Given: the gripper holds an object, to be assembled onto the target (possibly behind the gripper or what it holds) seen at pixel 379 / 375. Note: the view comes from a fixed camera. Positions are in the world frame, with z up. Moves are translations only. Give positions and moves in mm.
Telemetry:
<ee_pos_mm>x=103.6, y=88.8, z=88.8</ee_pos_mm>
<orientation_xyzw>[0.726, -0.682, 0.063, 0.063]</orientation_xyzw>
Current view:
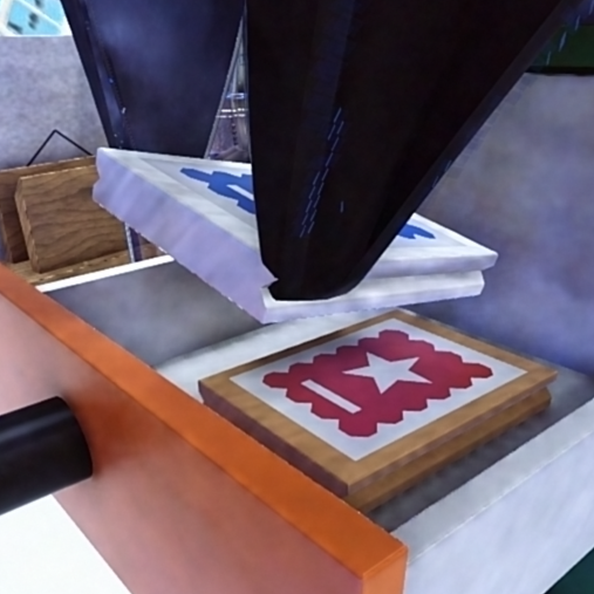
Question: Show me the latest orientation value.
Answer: [0.726, -0.682, 0.063, 0.063]
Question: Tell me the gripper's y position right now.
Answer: 88.8 mm
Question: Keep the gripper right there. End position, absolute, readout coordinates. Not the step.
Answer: x=103.6, y=88.8, z=88.8
